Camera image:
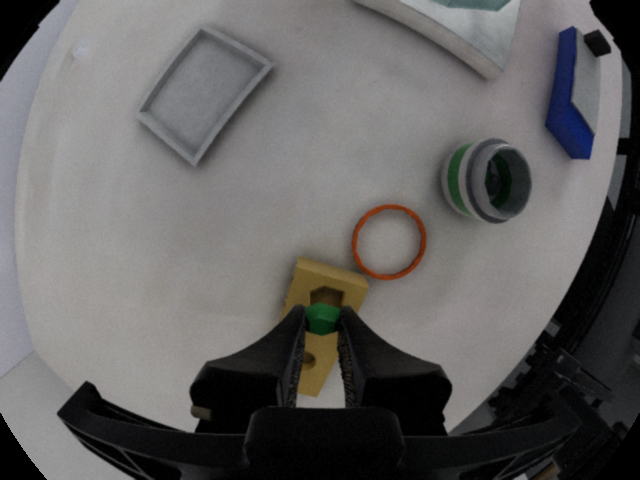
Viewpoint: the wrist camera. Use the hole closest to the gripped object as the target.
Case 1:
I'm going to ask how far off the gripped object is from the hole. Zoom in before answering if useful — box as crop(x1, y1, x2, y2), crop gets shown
crop(280, 240, 390, 350)
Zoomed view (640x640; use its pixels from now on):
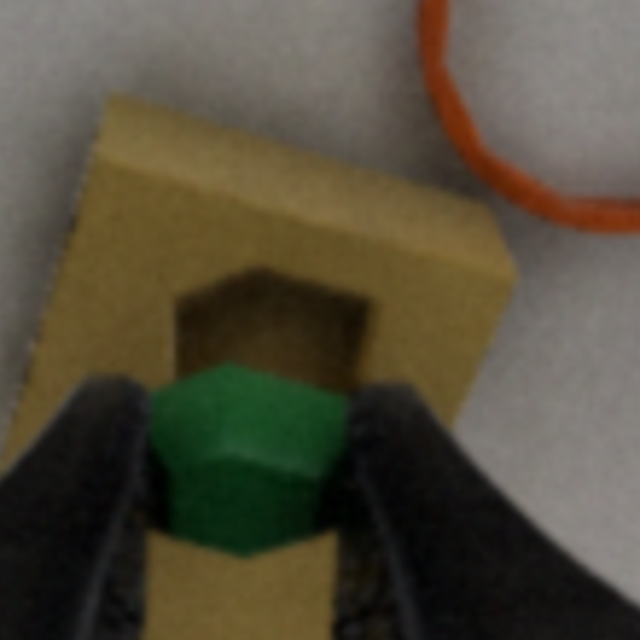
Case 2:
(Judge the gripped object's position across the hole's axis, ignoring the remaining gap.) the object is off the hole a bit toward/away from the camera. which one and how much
toward, 5.8 mm
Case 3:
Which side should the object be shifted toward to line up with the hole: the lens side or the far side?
the far side
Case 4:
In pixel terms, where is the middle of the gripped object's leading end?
(242, 430)
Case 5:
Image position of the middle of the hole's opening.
(268, 356)
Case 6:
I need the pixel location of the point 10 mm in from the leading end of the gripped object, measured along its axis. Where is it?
(241, 489)
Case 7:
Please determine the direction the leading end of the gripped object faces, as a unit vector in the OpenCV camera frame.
[0.01, -0.22, 0.97]
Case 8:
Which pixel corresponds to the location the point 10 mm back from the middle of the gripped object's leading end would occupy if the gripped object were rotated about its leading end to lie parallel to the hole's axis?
(242, 490)
